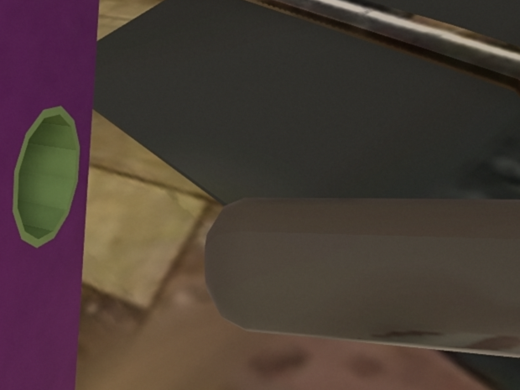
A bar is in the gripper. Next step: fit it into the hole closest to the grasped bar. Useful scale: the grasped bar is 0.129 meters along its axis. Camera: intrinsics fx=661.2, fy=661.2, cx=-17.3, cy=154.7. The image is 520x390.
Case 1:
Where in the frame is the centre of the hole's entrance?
(48, 176)
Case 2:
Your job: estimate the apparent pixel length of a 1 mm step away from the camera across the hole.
2.7
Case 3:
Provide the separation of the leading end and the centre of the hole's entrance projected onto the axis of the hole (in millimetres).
25.0 mm
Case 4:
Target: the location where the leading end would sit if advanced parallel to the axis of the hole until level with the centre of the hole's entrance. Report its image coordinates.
(59, 228)
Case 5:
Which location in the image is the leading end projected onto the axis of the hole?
(201, 204)
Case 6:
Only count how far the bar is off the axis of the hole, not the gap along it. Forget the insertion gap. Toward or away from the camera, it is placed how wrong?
Too far away from the camera
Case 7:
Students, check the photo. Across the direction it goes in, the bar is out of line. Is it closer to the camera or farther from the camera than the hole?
Farther
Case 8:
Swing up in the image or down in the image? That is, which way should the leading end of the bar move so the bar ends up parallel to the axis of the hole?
up
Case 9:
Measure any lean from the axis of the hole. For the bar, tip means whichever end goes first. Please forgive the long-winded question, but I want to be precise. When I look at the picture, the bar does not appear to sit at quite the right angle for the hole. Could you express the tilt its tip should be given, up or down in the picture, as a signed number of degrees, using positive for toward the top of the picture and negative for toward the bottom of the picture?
+9°
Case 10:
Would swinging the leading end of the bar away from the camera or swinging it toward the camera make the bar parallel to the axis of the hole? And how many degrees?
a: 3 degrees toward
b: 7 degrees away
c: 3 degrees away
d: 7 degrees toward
c
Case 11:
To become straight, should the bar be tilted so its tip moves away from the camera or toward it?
It should be tilted so its tip moves away from the camera.
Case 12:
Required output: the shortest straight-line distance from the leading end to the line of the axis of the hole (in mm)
11.5 mm
